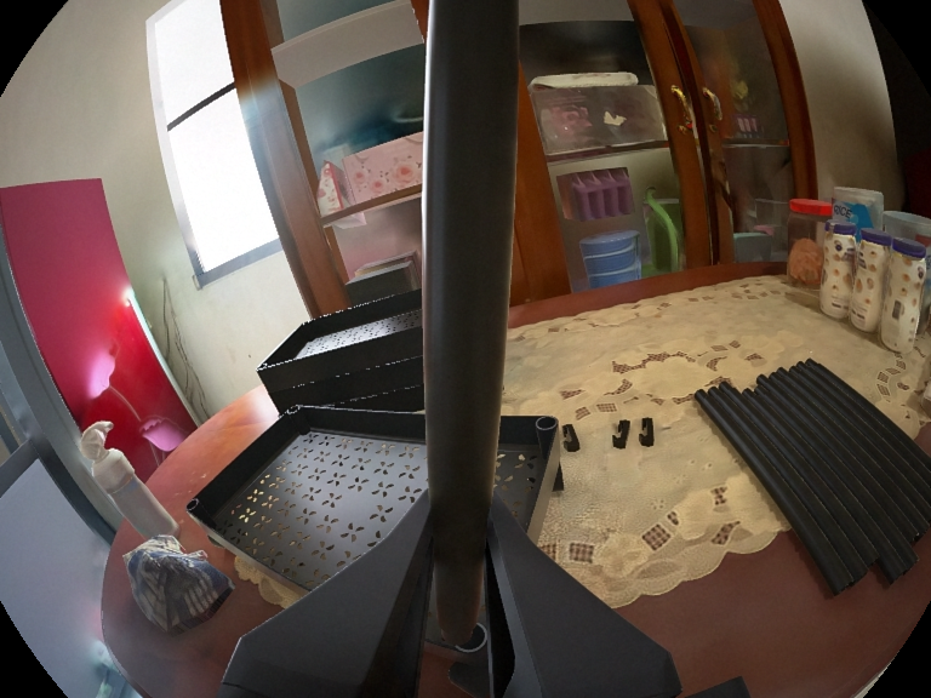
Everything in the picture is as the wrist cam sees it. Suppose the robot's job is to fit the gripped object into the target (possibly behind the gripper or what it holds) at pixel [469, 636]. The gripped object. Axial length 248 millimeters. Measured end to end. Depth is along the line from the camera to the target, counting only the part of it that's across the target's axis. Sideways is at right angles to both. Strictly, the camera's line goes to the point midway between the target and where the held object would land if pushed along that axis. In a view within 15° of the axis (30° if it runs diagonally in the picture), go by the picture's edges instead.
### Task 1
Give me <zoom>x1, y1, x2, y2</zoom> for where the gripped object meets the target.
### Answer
<zoom>390, 560, 520, 690</zoom>
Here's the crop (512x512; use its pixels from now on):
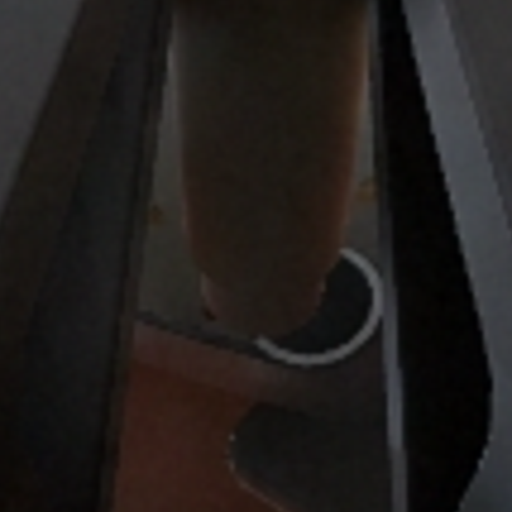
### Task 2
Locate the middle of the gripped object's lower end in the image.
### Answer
[263, 288]
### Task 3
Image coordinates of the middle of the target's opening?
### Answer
[313, 302]
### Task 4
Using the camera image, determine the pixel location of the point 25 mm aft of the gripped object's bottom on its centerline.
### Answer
[265, 203]
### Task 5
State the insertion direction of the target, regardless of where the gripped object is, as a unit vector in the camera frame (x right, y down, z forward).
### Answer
[0.24, 0.88, 0.40]
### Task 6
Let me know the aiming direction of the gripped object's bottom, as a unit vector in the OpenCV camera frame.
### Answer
[-0.03, 0.92, 0.39]
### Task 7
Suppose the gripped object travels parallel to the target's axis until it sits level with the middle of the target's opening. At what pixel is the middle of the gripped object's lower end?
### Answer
[287, 318]
